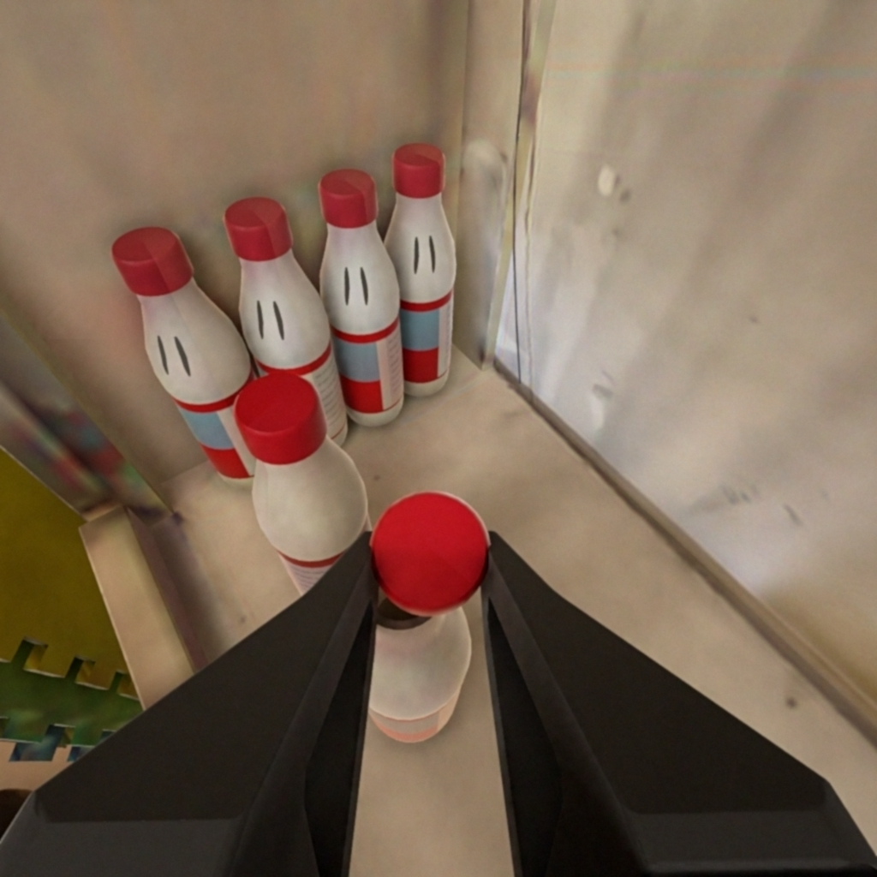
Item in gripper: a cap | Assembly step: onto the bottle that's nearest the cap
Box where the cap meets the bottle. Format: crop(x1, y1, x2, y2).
crop(280, 490, 530, 740)
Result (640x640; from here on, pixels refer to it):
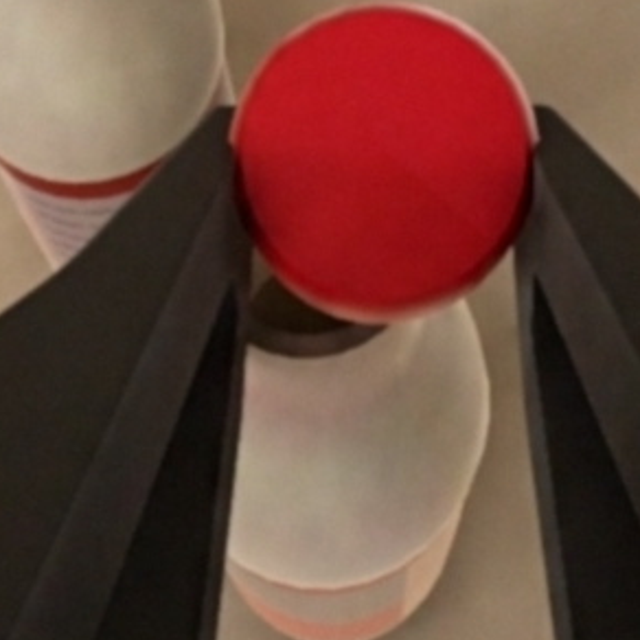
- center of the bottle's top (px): (310,237)
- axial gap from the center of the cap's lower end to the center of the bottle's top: 5 mm
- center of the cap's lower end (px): (383,173)
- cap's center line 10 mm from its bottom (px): (383,157)
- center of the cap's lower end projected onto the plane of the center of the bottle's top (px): (382,195)
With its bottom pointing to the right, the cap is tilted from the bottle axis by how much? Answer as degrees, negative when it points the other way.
1
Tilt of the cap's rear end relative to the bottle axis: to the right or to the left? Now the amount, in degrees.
left, 1°
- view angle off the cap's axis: 7°
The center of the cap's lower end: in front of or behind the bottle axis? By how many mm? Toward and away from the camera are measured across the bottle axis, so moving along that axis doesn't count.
behind, 4 mm
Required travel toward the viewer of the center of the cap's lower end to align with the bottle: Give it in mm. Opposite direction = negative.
4
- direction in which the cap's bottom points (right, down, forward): [-0.02, 0.35, 0.94]
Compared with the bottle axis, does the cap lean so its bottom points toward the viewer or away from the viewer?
away
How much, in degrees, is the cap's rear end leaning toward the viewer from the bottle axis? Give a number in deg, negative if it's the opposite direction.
15
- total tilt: 15°
